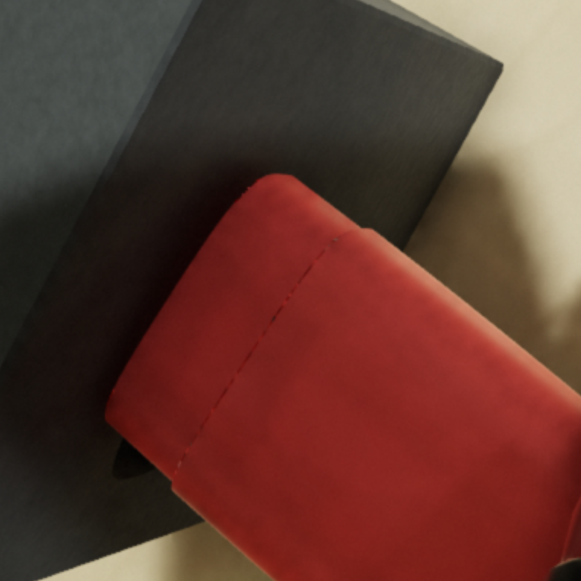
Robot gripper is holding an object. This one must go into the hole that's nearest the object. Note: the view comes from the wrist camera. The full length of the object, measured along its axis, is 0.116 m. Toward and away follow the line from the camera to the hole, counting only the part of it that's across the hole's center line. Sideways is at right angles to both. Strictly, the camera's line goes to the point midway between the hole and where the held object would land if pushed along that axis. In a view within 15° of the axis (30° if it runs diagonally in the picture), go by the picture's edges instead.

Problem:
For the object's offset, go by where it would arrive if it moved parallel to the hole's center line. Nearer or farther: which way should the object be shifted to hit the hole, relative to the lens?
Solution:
Farther
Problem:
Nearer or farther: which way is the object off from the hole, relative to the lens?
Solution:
Nearer
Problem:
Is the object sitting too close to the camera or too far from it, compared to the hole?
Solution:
Too close
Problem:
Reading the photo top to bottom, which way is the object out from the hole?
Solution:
Toward the top
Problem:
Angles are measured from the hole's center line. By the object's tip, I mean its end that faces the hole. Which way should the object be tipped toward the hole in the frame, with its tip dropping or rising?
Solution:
dropping
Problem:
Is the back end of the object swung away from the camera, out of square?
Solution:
Yes
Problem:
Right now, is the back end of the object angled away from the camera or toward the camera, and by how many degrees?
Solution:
Away from the camera, 4 degrees
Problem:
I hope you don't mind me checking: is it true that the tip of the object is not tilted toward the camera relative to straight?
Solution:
No
